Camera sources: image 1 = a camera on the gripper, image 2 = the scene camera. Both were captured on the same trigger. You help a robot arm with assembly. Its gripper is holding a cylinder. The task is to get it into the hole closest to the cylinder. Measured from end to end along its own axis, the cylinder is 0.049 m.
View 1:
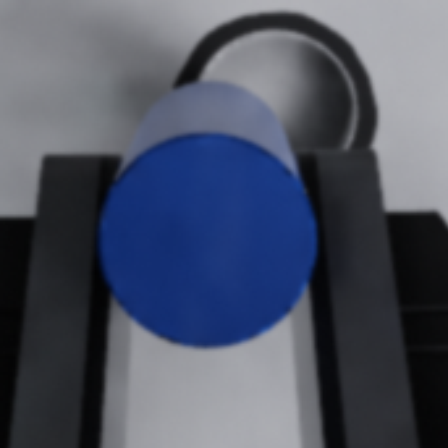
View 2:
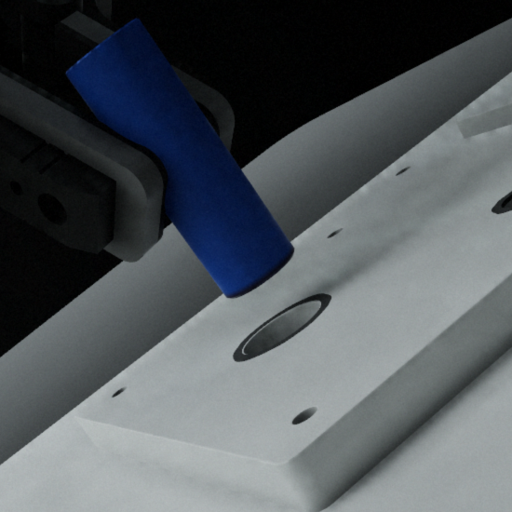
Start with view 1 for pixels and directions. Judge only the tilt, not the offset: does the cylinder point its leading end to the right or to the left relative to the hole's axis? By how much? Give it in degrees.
3° left

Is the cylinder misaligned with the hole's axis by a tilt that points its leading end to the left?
Yes

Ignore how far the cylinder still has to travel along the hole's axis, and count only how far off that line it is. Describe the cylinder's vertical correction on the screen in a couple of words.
Move it up

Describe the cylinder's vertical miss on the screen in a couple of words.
Too far down

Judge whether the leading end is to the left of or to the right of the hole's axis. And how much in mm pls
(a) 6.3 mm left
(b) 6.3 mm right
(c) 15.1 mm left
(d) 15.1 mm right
a

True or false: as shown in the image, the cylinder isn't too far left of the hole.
False

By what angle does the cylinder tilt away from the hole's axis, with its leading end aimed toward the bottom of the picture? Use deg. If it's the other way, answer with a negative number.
-1

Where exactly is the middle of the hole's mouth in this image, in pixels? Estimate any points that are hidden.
(273,111)

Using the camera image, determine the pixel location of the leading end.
(210,158)

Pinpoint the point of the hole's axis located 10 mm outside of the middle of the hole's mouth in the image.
(272,119)

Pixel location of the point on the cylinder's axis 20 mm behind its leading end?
(208,185)

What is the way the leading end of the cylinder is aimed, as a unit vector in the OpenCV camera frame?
[0.09, -0.12, 0.99]

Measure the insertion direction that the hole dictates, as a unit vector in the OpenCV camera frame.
[0.14, -0.10, 0.99]

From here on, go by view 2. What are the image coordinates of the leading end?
(261,274)

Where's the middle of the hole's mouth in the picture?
(281,327)

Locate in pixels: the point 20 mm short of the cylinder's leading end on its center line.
(199,186)

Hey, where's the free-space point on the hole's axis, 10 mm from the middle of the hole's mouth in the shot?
(252,282)

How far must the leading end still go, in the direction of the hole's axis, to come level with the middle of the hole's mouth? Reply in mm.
9.0 mm

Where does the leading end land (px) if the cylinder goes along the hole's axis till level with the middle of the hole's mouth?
(285,313)

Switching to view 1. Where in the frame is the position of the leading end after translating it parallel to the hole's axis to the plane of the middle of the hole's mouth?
(214,149)

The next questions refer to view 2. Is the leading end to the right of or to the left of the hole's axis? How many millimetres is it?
2.2 mm right
